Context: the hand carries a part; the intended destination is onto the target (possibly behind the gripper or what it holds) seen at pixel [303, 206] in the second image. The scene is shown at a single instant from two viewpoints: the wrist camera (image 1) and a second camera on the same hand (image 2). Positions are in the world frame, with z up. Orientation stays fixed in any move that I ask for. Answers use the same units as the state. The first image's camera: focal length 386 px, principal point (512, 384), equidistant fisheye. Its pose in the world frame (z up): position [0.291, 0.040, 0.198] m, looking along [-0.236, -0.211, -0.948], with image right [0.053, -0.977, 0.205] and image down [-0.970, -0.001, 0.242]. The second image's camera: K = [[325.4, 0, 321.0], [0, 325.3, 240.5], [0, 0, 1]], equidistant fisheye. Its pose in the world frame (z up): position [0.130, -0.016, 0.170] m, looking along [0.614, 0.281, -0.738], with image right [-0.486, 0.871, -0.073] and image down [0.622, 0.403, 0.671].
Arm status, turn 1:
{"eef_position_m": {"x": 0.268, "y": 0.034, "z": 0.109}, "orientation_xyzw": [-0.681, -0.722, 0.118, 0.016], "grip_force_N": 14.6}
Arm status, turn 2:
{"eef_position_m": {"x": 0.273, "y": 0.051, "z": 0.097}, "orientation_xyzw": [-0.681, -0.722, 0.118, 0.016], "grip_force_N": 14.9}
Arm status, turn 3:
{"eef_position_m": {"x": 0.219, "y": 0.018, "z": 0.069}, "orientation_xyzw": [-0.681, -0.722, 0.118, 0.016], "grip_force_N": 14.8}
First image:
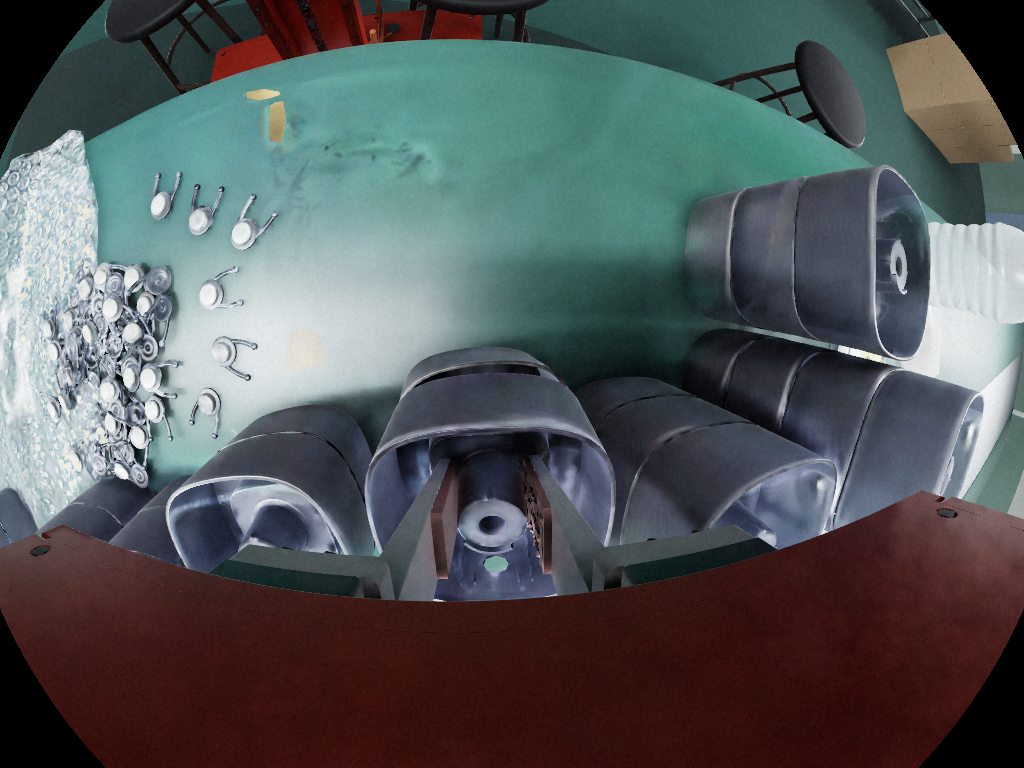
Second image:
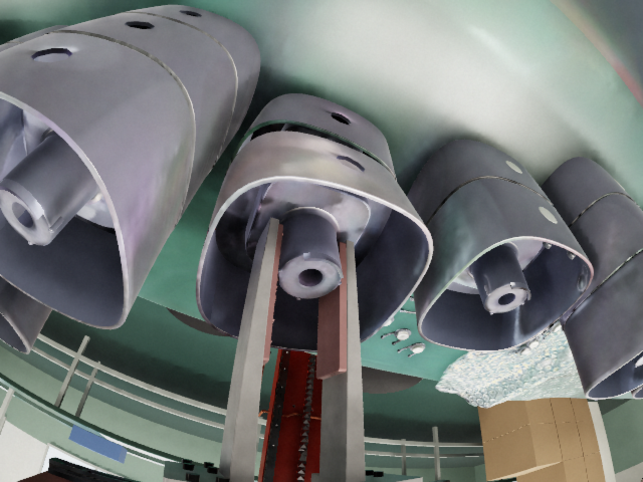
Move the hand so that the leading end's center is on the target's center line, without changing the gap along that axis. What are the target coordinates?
{"x": 0.219, "y": 0.017, "z": 0.069}

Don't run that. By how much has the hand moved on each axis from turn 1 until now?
{"x": -0.049, "y": -0.016, "z": -0.040}
